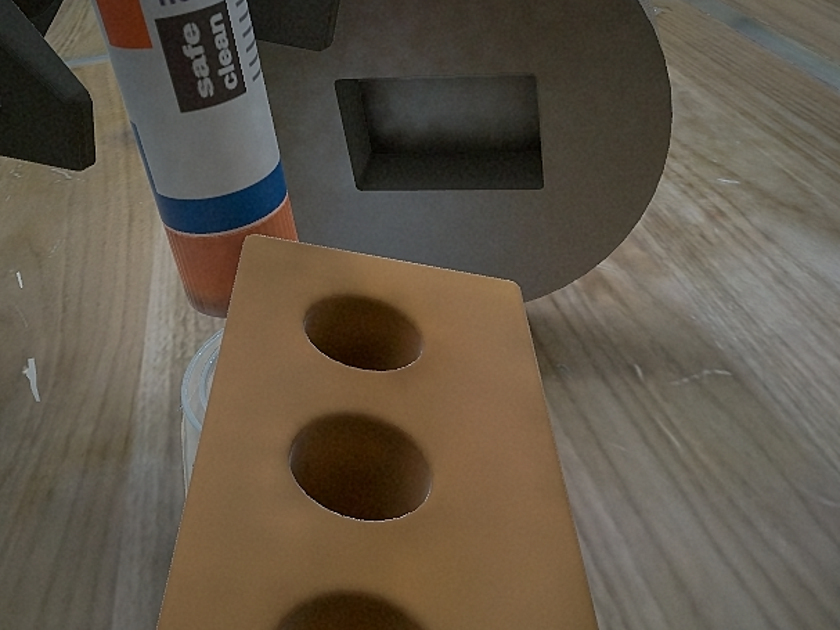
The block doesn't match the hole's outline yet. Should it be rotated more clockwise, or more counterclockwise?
It should be rotated more counterclockwise.

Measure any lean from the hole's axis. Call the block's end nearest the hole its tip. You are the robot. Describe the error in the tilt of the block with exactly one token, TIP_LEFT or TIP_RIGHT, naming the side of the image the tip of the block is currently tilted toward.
TIP_LEFT

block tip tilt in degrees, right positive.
-10

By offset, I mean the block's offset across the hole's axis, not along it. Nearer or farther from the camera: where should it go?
farther

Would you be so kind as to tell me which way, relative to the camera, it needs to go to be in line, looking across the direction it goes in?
Away from the camera

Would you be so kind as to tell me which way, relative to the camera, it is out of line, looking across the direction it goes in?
Toward the camera

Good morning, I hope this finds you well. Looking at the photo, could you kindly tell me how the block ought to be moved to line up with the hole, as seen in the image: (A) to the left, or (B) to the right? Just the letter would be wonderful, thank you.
B
